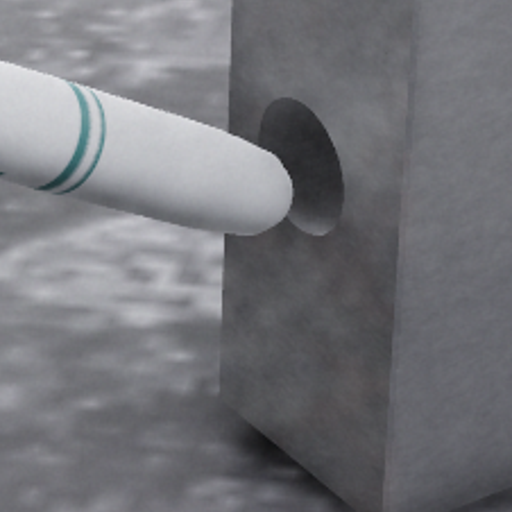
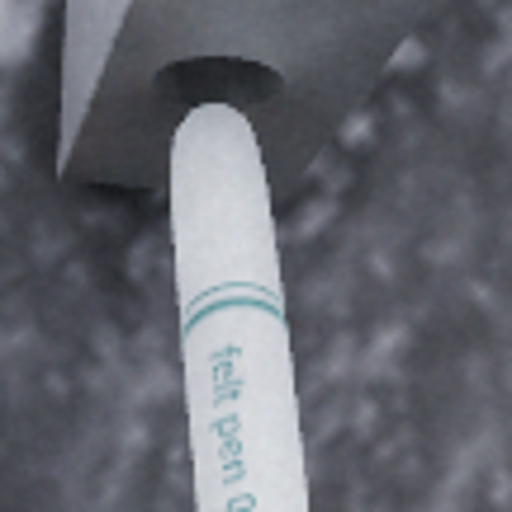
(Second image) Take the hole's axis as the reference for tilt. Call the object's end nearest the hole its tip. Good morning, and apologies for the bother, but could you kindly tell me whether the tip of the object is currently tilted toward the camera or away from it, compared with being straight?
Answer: Away
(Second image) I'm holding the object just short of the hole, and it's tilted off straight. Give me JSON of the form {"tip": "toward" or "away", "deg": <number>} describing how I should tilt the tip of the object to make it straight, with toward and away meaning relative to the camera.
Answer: {"tip": "toward", "deg": 30}
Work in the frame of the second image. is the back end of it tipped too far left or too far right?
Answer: right
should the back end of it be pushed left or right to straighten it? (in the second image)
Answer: left
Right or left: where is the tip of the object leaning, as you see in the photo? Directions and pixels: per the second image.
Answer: left
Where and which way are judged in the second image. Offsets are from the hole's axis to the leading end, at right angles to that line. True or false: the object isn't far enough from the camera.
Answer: False
